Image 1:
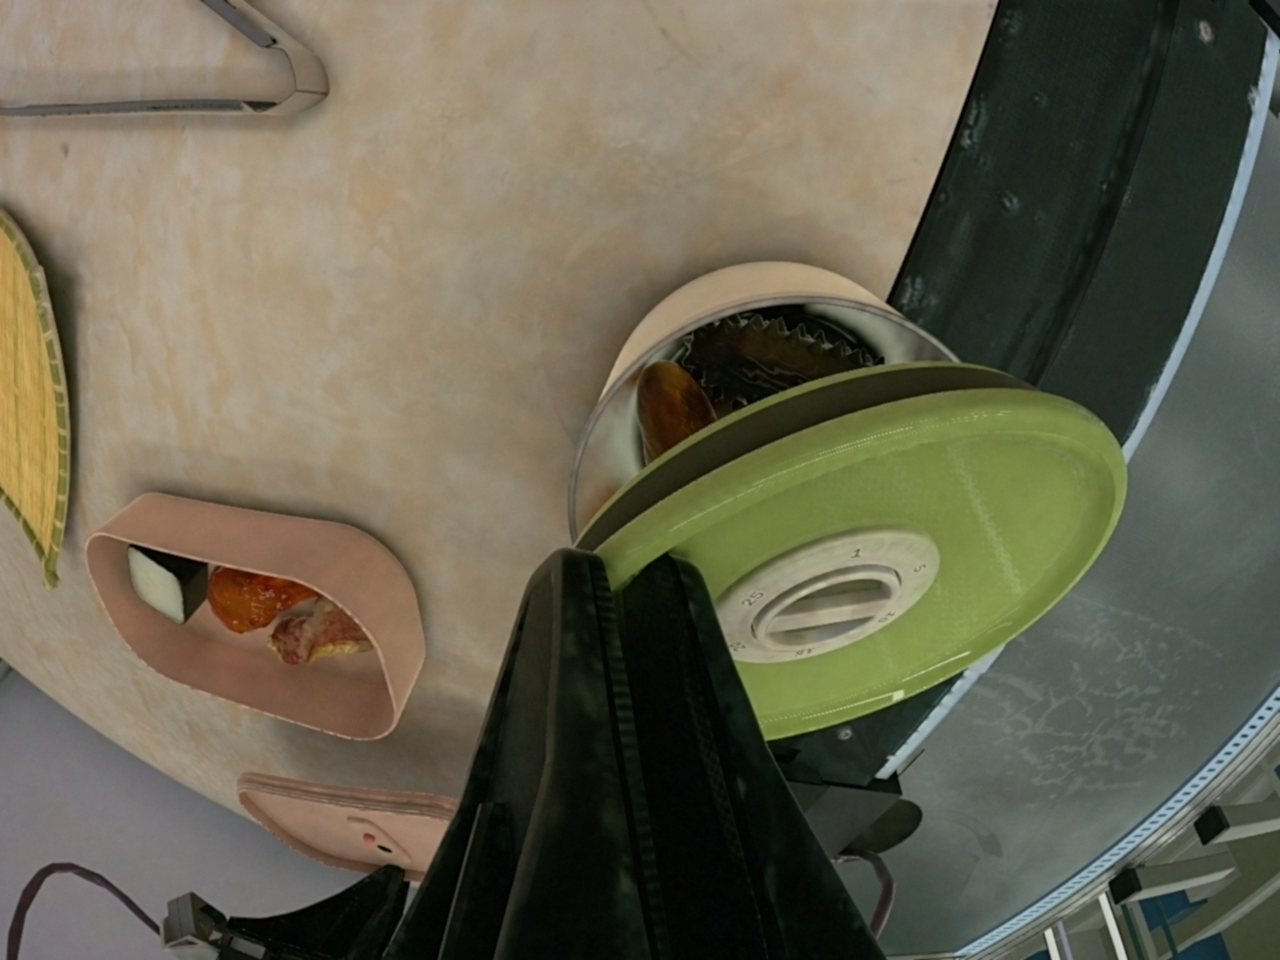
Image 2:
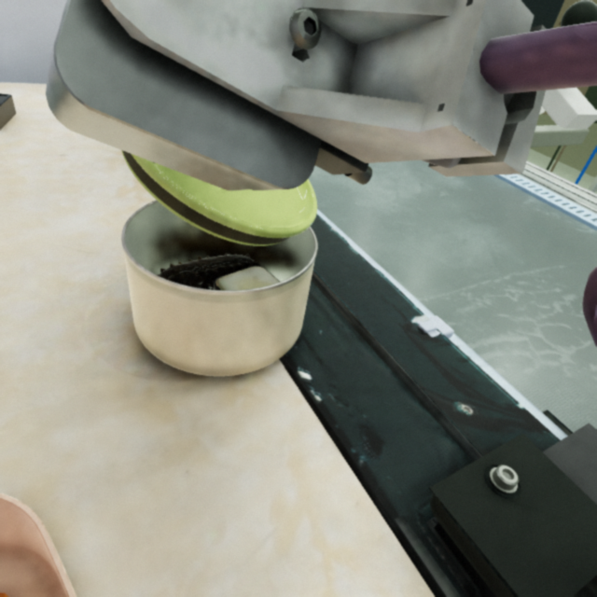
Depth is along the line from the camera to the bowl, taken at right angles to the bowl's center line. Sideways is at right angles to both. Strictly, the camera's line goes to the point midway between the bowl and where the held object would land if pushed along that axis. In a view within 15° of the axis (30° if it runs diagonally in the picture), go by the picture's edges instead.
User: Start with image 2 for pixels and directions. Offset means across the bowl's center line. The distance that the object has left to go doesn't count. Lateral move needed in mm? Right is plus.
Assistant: 5.0 mm
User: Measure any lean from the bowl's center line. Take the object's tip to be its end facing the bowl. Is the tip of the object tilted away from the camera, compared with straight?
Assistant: Yes
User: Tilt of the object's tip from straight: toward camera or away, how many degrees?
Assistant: Away, 8°
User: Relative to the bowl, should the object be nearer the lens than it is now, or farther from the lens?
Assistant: Nearer
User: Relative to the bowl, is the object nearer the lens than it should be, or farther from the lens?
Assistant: Farther
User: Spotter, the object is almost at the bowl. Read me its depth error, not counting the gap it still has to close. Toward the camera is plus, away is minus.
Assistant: -8.0 mm
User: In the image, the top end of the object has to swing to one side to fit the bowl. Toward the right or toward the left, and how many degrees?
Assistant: Toward the left, 23°
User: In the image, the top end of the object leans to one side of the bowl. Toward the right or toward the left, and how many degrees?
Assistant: Toward the right, 23°
